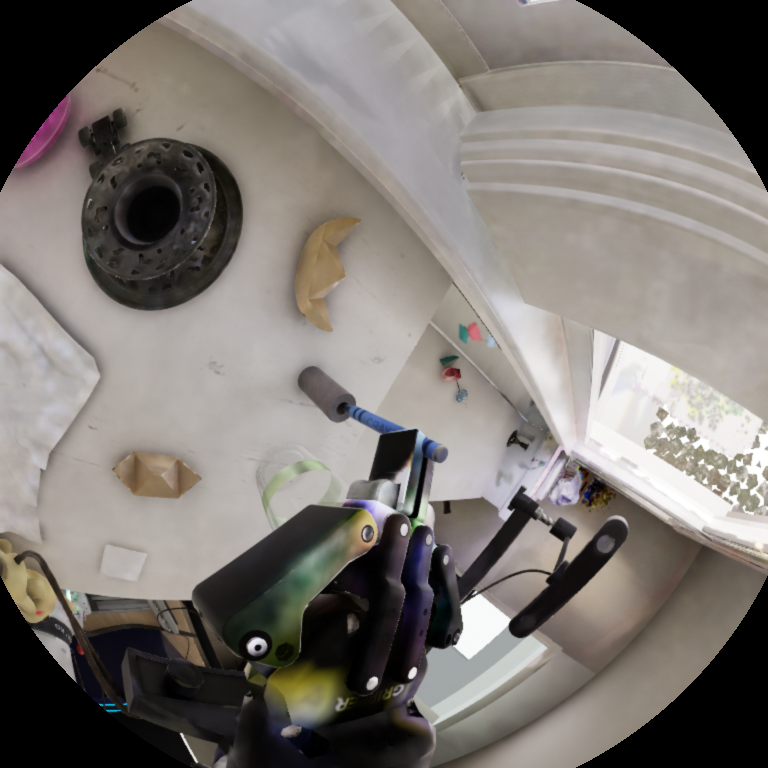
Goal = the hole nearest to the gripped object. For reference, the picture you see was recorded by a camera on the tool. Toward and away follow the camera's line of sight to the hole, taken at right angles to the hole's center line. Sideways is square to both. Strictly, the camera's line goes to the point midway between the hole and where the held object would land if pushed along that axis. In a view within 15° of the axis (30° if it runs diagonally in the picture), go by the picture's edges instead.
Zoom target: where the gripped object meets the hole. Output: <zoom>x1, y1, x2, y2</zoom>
<zoom>300, 370, 400, 470</zoom>
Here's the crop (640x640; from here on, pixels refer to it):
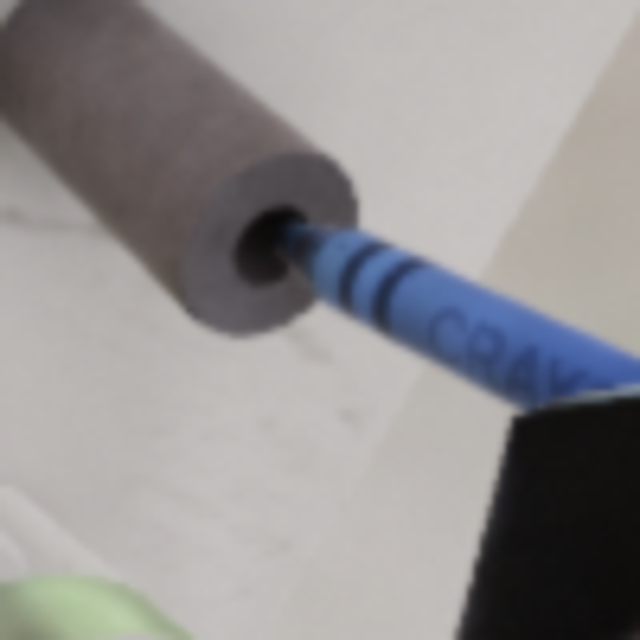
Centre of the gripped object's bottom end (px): (285, 238)
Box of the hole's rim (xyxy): [233, 206, 309, 286]
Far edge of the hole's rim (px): (295, 267)
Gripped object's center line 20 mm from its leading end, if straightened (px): (402, 341)
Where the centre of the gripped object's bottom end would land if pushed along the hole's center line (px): (267, 221)
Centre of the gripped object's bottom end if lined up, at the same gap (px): (290, 263)
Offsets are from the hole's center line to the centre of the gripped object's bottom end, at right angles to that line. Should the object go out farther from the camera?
Yes
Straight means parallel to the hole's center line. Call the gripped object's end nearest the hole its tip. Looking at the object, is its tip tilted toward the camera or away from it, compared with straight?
away
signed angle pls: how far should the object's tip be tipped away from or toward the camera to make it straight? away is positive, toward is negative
-13°
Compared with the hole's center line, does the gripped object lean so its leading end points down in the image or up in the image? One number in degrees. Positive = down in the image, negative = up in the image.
8
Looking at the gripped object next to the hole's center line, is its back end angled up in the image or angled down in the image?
Up
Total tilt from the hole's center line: 15°
